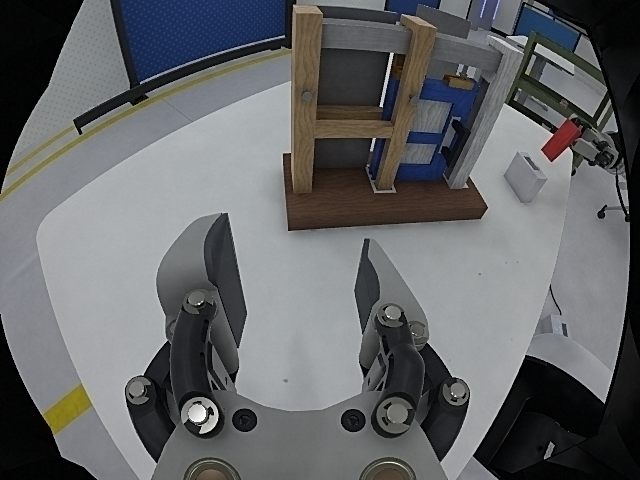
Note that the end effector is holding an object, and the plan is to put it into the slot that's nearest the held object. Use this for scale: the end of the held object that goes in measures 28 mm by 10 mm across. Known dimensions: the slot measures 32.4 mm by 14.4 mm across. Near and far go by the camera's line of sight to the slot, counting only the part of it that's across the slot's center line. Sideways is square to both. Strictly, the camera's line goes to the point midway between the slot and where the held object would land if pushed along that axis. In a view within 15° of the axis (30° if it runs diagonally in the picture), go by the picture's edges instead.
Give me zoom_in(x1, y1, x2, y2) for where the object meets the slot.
zoom_in(490, 90, 590, 190)
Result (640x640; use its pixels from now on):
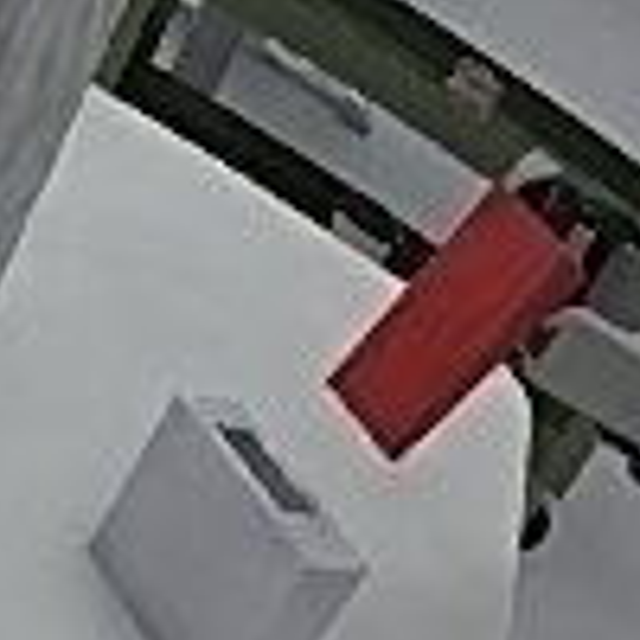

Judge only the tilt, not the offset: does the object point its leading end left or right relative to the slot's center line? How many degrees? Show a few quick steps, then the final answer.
Leading end at (358, 422)
50 mm back along its center line: (495, 280)
If it were straight, that would be at (458, 256)
The difference has a component of 45.7 px right
At about 4.35 px/mm, that's 45.7 / 4.35 = 10.5 mm
Its top leans asin(10.5 / 50) = 12° that way, so its leading end points left
Answer: left, 12 deg

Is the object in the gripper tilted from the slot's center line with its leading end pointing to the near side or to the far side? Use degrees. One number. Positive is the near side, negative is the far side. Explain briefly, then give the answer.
If it were straight, the object would be seen about 69° from end-on
It's seen about 86° from end-on
Its top leans 86 - 69 = 17° to the far side, so its leading end points to the near side
Answer: 17

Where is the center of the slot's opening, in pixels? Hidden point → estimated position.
(265, 469)

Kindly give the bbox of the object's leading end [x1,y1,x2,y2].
[323, 379, 395, 466]

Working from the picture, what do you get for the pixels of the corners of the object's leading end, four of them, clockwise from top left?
(323, 379), (332, 388), (395, 466), (386, 458)

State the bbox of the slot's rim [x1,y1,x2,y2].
[213, 423, 318, 516]

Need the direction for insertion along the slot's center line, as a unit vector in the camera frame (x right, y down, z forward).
[-0.06, 0.59, 0.81]

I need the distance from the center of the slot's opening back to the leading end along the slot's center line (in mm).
28.9 mm

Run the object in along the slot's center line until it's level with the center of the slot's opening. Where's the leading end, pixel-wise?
(302, 511)
